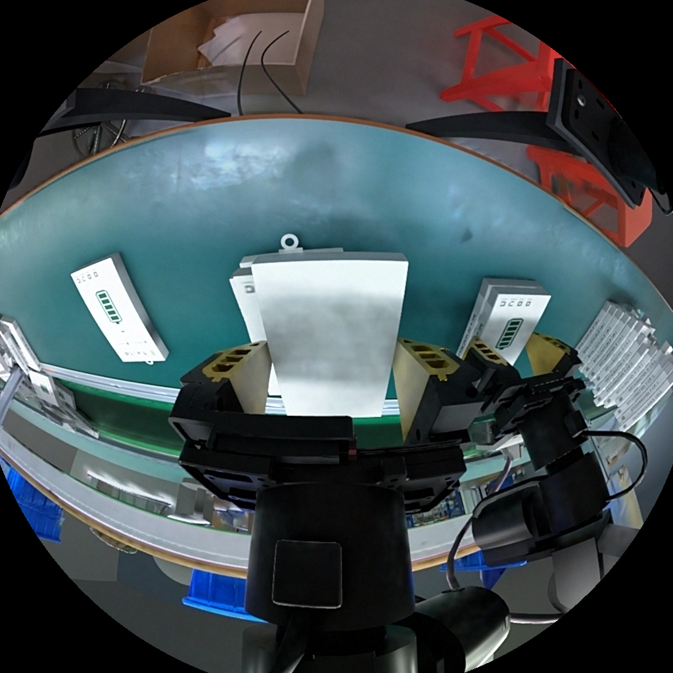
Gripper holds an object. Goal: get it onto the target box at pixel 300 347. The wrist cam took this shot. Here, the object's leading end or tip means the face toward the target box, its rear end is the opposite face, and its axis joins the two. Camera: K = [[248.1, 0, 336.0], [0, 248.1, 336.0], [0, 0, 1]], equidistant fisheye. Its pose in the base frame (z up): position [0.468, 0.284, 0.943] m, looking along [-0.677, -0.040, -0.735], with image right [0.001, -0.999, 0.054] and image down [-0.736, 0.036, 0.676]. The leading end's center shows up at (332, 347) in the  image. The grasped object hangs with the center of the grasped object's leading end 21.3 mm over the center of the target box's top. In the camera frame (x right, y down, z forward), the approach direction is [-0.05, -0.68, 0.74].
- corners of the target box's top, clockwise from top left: (232, 276), (354, 269), (347, 393), (269, 395)
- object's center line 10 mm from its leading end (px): (332, 357)
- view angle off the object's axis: 41 degrees
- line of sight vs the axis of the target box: 45 degrees
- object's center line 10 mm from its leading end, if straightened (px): (332, 358)
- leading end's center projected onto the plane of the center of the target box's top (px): (331, 326)
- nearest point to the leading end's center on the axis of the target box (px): (299, 368)
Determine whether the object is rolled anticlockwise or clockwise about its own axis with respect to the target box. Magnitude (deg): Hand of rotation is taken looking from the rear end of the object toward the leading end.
1 degree anticlockwise
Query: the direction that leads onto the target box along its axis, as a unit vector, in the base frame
[0.00, 0.00, -1.00]
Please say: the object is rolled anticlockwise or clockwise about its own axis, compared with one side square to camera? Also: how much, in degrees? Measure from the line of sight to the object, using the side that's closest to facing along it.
3 degrees anticlockwise
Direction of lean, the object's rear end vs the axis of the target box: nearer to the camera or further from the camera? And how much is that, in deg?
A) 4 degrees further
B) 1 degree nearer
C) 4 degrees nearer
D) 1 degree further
C
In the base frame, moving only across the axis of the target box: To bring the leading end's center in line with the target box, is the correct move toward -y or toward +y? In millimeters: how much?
24 mm +y
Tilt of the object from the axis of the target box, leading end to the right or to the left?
right
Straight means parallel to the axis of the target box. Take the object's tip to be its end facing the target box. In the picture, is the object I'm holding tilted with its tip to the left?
No
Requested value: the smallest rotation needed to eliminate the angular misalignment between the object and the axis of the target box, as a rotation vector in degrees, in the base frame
[3, -4, 0]
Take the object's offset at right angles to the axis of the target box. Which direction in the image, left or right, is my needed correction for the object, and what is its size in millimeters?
Left, 23 mm
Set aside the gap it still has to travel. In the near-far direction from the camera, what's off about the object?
It's too near the camera.
